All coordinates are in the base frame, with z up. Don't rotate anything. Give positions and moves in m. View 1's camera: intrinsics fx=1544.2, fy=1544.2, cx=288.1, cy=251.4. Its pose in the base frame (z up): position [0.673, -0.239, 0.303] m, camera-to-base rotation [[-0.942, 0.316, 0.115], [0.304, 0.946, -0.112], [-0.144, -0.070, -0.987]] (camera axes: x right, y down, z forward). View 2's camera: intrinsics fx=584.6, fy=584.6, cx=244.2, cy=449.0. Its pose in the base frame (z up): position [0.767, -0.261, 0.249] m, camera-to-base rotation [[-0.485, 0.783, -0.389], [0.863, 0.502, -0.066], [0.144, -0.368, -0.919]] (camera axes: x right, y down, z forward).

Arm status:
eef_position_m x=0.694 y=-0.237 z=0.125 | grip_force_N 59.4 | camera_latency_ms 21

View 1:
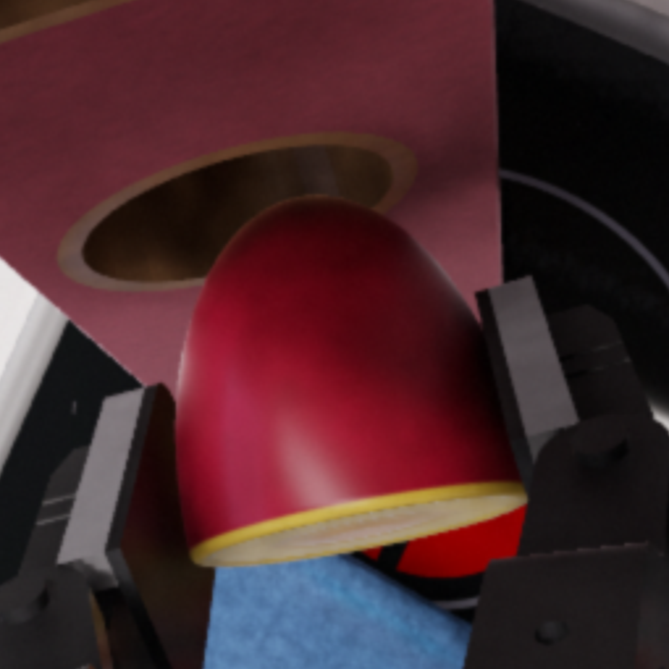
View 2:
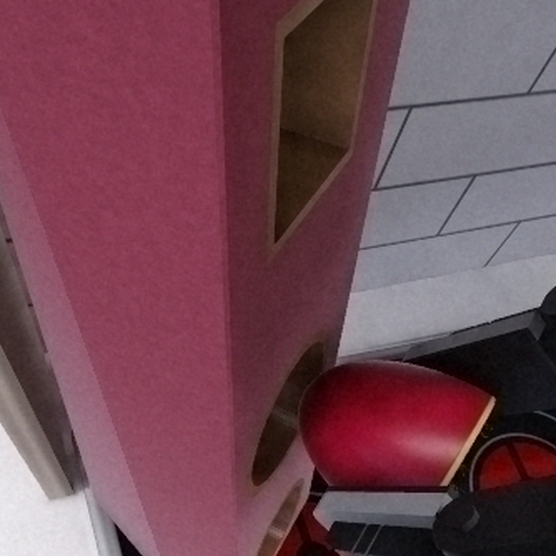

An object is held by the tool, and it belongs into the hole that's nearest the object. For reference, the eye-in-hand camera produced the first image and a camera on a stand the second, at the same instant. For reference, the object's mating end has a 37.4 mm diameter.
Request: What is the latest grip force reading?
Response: 59.4 N
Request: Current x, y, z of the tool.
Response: x=0.694 y=-0.237 z=0.125
